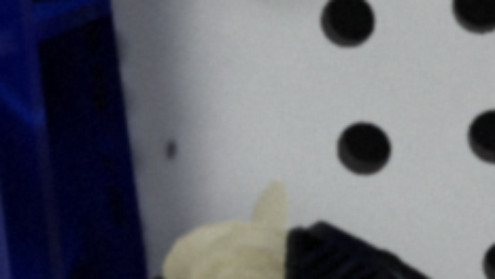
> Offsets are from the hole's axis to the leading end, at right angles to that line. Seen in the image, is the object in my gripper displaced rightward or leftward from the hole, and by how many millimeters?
Leftward, 6 mm
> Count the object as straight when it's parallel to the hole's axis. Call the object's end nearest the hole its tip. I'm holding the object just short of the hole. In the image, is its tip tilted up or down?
Up
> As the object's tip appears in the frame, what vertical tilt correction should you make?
Tip tilted down
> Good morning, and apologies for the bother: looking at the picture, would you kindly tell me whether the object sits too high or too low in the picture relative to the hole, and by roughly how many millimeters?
Too high, by 8 mm
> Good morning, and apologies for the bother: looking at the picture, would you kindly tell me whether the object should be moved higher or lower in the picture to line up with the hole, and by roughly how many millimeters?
Lower, by 8 mm
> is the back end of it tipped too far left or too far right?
right
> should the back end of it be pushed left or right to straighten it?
left
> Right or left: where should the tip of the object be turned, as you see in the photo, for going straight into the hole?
right
